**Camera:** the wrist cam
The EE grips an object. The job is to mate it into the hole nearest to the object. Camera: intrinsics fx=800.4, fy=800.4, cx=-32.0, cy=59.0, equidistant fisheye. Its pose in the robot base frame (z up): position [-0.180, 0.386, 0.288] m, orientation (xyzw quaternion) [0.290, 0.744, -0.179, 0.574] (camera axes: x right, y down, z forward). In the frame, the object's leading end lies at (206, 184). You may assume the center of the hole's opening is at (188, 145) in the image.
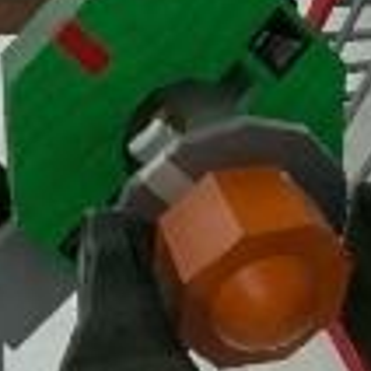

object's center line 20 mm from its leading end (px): (241, 253)
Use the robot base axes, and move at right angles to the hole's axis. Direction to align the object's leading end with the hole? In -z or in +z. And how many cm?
0.01 cm +z
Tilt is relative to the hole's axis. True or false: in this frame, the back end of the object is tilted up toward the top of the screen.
False
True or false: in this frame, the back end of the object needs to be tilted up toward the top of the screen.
True
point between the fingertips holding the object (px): (235, 245)
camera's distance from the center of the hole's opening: 15.2 cm
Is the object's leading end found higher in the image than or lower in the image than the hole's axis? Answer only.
lower
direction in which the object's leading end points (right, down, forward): [-0.03, -0.40, 0.92]
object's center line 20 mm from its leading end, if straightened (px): (243, 222)
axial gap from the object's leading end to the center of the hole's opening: 1.24 cm
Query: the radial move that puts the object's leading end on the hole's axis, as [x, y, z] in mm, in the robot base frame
[-2.9, -2.7, 0.1]
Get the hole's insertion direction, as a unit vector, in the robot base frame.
[0.66, -0.70, -0.28]
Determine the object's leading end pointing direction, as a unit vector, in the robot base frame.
[0.44, -0.86, -0.25]
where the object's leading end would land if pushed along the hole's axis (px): (187, 165)
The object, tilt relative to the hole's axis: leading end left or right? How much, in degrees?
1.3 degrees left
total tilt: 15.4 degrees
